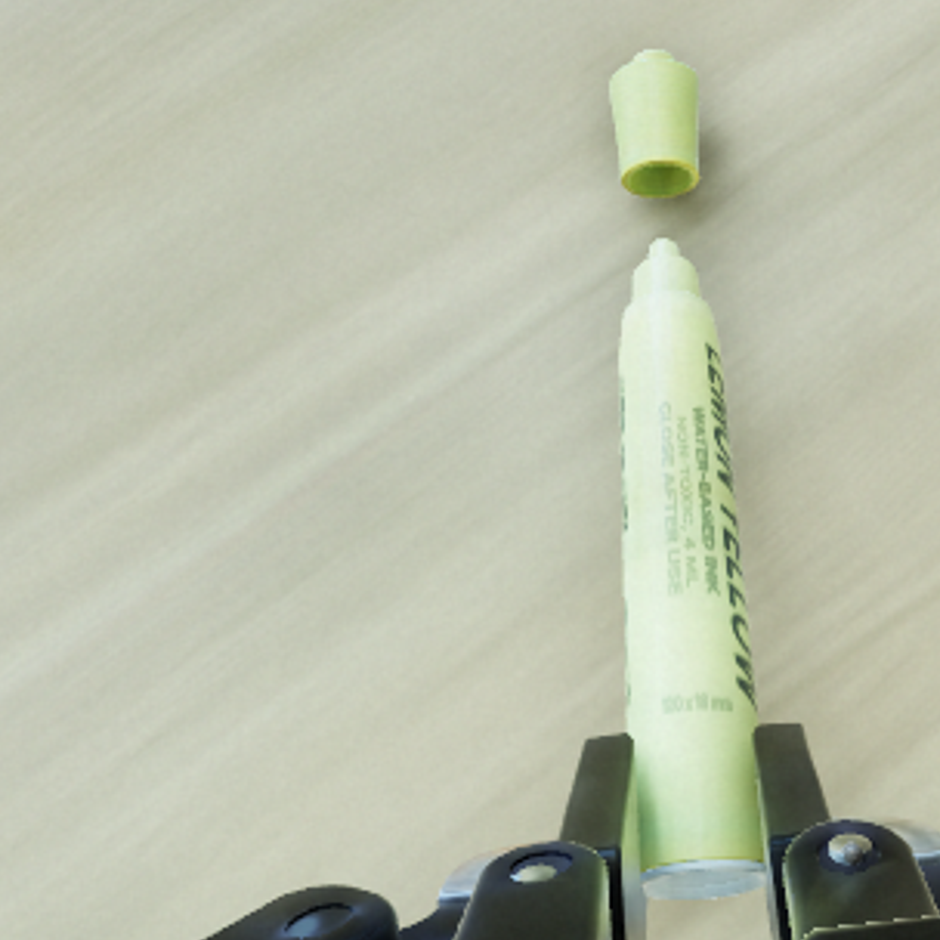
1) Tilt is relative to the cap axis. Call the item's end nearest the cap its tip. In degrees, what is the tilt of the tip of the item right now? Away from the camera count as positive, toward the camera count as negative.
+19°
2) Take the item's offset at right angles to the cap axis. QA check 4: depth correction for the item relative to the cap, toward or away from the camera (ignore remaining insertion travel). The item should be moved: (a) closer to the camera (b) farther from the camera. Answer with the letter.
b
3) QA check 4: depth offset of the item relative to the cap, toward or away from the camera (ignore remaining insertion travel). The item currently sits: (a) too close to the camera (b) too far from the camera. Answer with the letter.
a
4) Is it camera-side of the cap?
Yes.
